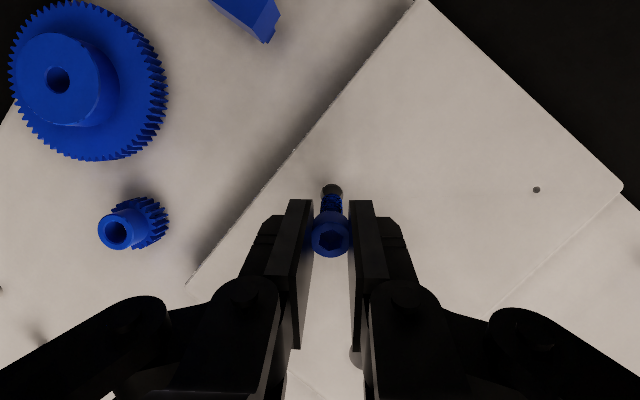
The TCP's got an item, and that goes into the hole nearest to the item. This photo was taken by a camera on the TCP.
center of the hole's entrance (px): (331, 195)
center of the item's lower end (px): (331, 202)
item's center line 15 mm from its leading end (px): (331, 220)
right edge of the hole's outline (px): (342, 195)
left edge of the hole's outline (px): (320, 194)
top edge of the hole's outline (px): (331, 183)
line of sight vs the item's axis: 24 degrees
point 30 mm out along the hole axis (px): (329, 212)
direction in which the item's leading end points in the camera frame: [0.05, -0.40, 0.92]
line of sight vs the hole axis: 10 degrees
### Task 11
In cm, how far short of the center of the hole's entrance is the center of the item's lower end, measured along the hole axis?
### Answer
Unclear when looking along the axis: roughly 0.40 to 1.70 cm. A look from the side would help.
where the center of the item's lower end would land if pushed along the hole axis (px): (332, 199)
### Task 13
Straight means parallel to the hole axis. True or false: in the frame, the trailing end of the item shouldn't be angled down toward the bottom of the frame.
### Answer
True
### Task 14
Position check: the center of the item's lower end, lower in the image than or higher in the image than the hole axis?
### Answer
lower
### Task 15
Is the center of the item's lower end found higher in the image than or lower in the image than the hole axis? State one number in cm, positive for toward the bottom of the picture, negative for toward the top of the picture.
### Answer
0.20
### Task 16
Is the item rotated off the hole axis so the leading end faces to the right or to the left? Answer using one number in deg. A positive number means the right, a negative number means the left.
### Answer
-1
